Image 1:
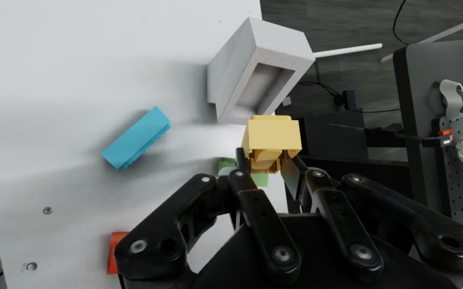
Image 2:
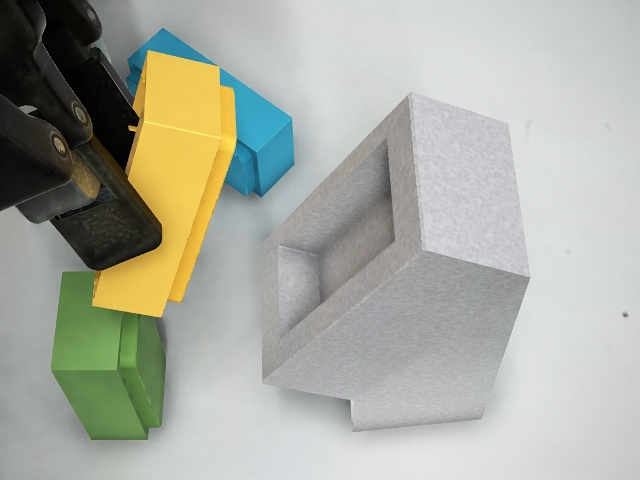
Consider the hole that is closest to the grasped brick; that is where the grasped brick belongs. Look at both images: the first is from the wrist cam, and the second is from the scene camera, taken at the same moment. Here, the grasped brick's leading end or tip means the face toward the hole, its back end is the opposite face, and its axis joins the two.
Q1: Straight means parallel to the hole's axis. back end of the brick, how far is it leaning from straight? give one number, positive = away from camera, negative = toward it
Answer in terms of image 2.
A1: +10°
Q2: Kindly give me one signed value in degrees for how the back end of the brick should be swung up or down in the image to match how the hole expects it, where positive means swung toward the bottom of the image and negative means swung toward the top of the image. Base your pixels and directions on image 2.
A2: -3°
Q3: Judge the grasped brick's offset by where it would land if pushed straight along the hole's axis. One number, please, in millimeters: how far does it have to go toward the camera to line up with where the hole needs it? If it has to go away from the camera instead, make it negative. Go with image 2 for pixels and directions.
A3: +1.9 mm
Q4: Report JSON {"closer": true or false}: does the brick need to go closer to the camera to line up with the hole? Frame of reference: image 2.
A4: {"closer": true}
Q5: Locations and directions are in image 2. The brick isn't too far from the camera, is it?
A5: Yes, it is.
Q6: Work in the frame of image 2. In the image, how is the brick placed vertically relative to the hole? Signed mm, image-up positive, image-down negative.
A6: +3.6 mm
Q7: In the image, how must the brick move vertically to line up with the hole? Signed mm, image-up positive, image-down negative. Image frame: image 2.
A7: -3.6 mm
